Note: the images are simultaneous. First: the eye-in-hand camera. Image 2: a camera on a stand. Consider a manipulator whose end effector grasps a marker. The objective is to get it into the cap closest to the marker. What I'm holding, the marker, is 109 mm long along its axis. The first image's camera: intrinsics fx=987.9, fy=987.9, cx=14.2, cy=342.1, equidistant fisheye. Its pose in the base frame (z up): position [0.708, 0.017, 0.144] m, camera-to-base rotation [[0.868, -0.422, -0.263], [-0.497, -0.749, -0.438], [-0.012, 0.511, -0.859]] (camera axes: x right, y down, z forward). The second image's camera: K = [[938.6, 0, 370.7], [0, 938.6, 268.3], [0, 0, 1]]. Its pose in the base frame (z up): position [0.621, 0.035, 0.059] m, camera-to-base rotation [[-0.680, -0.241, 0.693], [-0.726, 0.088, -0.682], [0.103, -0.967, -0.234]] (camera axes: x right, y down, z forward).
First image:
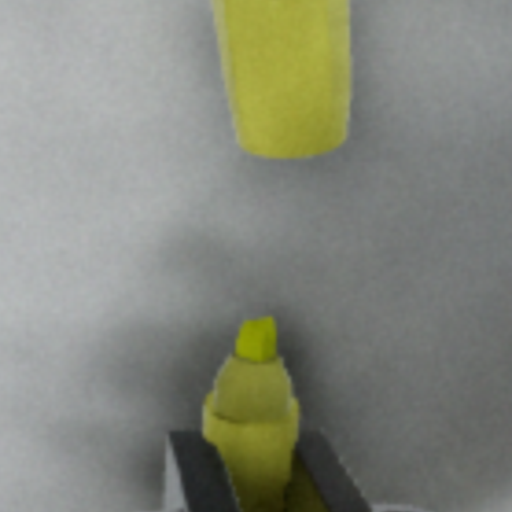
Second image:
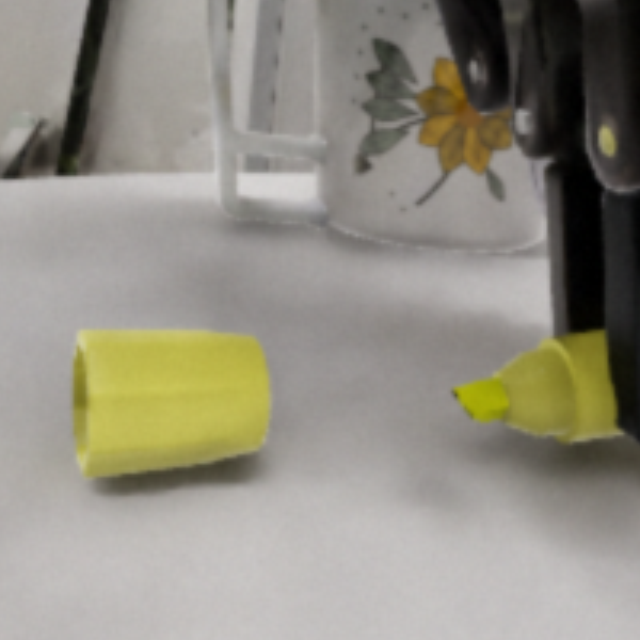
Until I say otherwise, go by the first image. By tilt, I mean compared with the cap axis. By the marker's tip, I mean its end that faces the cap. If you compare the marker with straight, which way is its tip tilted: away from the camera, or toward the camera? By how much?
Away from the camera, 9.8 degrees
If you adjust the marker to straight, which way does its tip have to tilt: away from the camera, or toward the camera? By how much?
Toward the camera, 9.8 degrees
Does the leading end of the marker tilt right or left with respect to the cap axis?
Right
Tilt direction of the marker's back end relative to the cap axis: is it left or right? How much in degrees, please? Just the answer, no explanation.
6.6° left
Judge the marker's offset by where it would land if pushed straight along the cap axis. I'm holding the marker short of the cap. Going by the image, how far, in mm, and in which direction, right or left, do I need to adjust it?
6.6 mm, right
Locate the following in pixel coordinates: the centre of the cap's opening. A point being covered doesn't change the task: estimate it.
(291, 138)
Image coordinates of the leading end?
(261, 314)
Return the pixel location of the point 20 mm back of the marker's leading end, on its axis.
(253, 427)
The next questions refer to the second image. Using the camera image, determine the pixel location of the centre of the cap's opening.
(252, 392)
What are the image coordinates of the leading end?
(455, 401)
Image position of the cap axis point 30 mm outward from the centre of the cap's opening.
(440, 381)
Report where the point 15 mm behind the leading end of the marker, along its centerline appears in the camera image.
(549, 387)
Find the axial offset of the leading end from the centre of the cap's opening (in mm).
29.1
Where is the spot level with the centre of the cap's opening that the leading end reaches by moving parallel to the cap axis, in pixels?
(266, 415)
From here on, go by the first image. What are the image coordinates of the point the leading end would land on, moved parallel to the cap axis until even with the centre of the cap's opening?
(247, 143)
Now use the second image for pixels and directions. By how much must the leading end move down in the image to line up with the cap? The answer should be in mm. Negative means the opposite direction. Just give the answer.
-3.2
